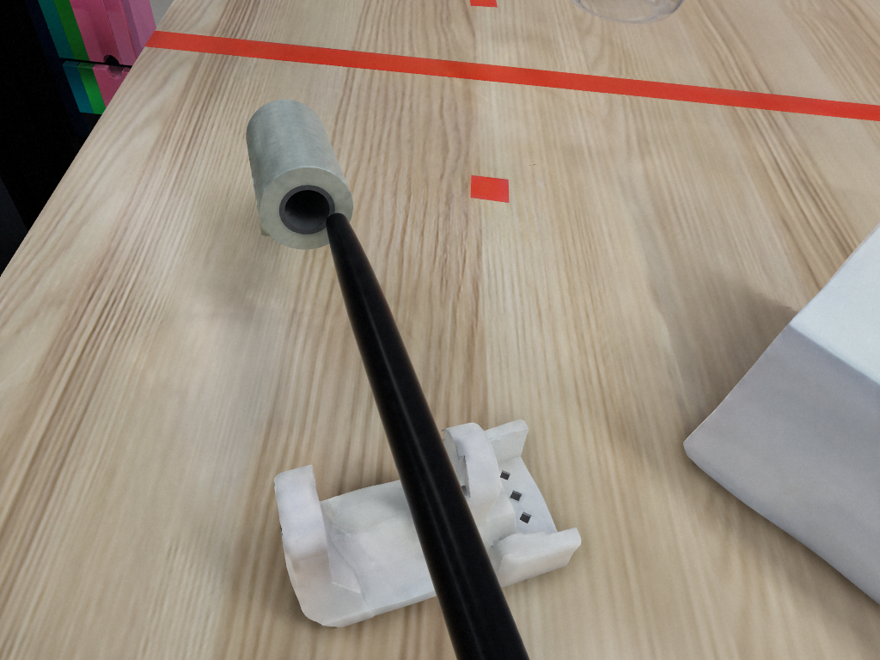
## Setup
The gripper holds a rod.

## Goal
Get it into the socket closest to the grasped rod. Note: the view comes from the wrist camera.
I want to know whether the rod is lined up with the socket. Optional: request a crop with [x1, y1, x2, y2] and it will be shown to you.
[240, 140, 390, 290]
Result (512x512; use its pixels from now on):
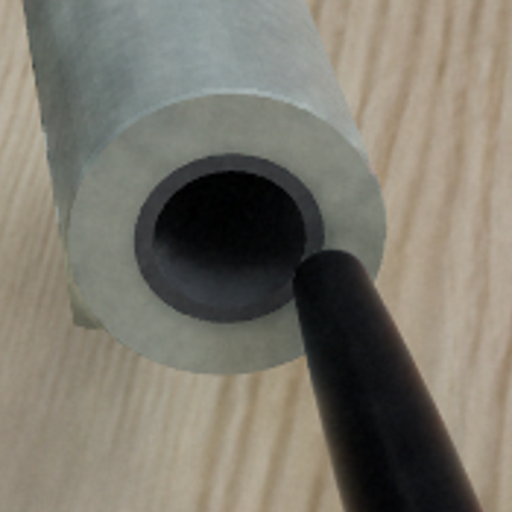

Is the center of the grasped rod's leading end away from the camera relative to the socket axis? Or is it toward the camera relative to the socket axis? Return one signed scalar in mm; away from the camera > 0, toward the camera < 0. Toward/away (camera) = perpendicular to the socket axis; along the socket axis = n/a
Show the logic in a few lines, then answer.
Leading end at (326, 270), socket at (230, 240)
Gap along the axis ≈ 7.5 mm
Pushed straight in, it lands at (313, 233)
Its miss has a component of 16.4 px away from the camera
Scale that way ≈ 9.03 px/mm
Offset = 16.4 / 9.03 = 1.8 mm
Answer: 1.8

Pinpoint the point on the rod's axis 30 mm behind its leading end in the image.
(388, 447)

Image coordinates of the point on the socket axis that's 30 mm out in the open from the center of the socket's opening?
(277, 405)

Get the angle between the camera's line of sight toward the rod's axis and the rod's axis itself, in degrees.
32 degrees

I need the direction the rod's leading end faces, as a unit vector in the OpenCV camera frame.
[-0.30, -0.64, 0.71]

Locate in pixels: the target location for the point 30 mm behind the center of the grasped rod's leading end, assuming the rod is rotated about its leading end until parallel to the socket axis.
(385, 442)
